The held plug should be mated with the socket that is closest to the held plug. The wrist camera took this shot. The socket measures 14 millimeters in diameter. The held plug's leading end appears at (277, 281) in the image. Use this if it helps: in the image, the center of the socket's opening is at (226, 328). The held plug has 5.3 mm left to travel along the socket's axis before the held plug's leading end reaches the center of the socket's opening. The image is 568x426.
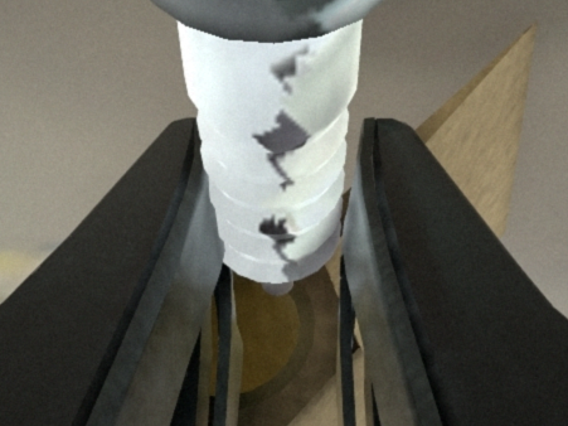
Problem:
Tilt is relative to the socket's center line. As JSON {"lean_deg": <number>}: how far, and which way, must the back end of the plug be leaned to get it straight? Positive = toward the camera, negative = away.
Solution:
{"lean_deg": -2}
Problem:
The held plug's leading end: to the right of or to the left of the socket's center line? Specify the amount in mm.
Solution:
Right, 6 mm
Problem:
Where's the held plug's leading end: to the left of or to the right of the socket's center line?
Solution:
Right
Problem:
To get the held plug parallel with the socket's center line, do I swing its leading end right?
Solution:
Yes
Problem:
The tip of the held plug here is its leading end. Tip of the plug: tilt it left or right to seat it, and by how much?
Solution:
Right by 5°
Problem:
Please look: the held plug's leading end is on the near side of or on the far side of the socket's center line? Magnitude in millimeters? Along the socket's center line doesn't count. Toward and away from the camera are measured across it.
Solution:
0 mm
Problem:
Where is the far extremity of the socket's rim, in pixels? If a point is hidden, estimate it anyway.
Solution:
(212, 268)
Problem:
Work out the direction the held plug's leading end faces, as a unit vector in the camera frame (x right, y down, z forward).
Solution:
[-0.03, 0.57, 0.82]
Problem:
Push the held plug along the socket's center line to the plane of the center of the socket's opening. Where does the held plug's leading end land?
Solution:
(282, 310)
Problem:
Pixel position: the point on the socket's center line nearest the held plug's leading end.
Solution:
(217, 300)
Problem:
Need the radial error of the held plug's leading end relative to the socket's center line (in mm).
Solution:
6 mm
